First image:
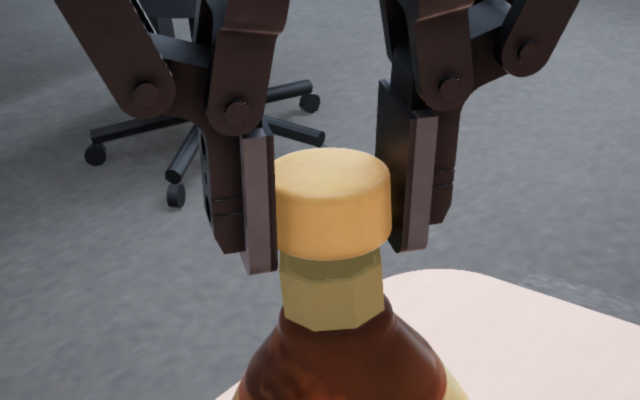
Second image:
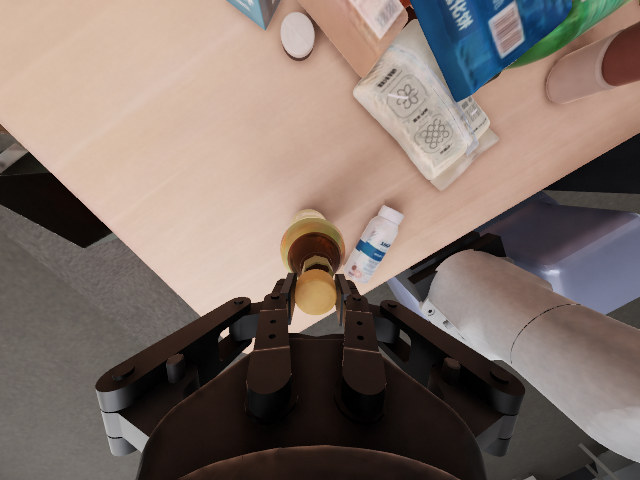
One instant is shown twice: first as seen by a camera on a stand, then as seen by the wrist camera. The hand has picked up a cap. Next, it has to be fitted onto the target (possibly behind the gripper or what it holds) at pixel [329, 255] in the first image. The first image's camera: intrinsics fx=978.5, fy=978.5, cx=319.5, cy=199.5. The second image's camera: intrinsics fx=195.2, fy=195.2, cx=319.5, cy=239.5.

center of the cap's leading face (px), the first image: [327, 231]
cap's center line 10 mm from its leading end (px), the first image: [326, 194]
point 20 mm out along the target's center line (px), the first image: [322, 180]
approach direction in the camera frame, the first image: [0.09, 0.89, 0.45]
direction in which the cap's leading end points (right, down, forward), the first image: [0.03, 0.90, 0.43]
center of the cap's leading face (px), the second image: [315, 286]
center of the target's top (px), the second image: [318, 276]
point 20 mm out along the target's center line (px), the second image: [320, 290]
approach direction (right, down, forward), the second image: [-0.09, -0.29, 0.95]
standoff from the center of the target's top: 2 mm
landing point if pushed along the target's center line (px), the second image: [315, 285]
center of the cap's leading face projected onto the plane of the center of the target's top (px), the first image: [328, 239]
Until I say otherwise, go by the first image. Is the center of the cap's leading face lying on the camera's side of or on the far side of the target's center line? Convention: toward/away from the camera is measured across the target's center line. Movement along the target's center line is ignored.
far side
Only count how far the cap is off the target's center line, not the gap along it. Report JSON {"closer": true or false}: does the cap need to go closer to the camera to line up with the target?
{"closer": true}
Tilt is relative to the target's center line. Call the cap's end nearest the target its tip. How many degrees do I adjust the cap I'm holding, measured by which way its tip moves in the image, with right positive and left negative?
4°
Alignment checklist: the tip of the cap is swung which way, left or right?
left
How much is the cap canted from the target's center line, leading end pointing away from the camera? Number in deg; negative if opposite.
-1
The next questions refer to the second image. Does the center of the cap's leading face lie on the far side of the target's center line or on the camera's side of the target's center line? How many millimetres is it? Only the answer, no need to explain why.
7 mm to the far side
